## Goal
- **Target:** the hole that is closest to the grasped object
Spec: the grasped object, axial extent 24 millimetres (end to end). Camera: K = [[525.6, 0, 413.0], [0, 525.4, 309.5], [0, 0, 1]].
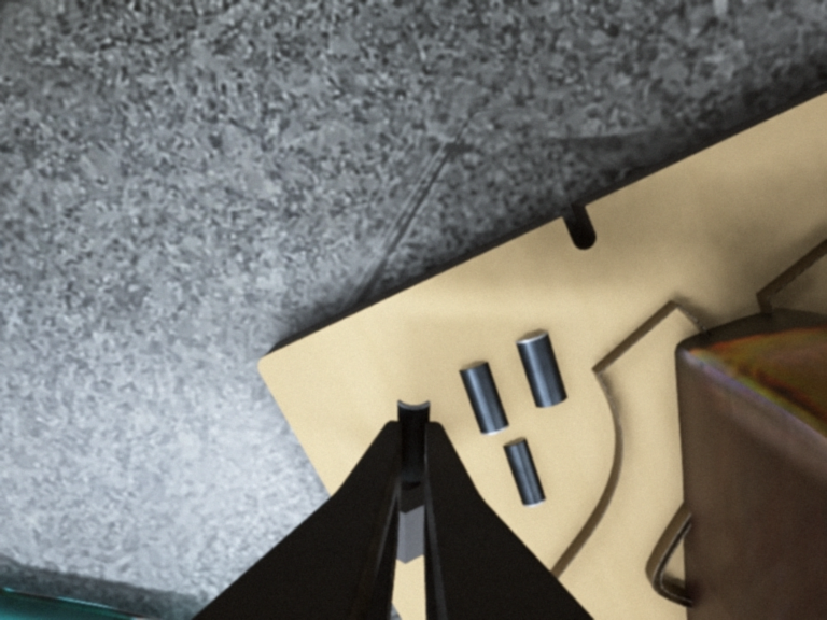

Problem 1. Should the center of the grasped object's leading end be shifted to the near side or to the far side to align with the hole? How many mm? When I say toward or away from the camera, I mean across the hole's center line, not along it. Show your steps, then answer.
Leading end at (413, 478), hole at (406, 485)
Gap along the axis ≈ 8.3 mm
Pushed straight in, it lands at (413, 500)
Its miss has a component of 15.6 px to the near side
Scale that way ≈ 3.51 px/mm
Offset = 15.6 / 3.51 = 4.4 mm
Answer: Far side, 4.4 mm
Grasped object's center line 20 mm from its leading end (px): (413, 417)
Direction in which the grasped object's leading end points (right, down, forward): [0.00, 0.82, 0.57]
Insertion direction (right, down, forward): [0.00, 0.82, 0.57]
